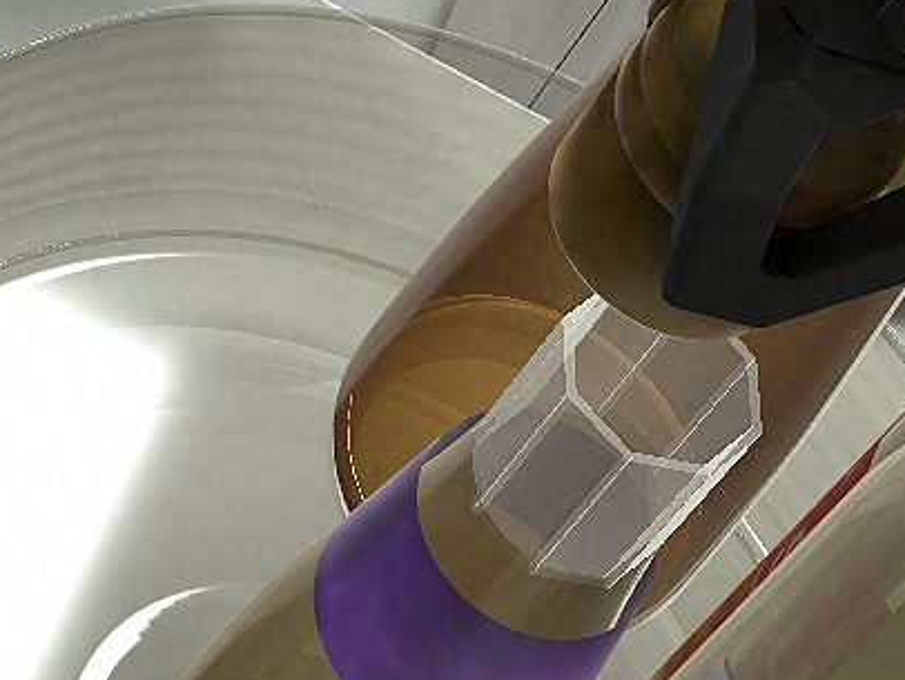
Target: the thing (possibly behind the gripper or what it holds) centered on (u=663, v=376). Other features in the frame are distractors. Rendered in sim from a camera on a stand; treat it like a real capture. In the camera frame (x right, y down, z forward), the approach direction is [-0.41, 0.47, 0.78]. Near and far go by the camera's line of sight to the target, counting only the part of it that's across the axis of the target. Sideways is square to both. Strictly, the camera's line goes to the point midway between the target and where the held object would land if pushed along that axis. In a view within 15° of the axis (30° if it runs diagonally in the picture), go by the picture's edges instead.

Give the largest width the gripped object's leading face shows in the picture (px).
274 px

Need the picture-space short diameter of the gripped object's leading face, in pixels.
203 px

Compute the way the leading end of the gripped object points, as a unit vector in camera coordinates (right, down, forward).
[-0.41, 0.46, 0.79]

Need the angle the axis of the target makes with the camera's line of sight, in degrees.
41 degrees

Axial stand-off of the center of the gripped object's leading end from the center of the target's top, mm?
8 mm

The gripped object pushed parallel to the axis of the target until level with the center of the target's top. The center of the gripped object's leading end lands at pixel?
(643, 258)

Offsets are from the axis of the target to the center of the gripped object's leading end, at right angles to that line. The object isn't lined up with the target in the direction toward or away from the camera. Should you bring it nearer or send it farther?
Nearer

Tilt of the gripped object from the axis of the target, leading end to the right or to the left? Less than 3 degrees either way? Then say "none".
none

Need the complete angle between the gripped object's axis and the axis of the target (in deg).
1 degree
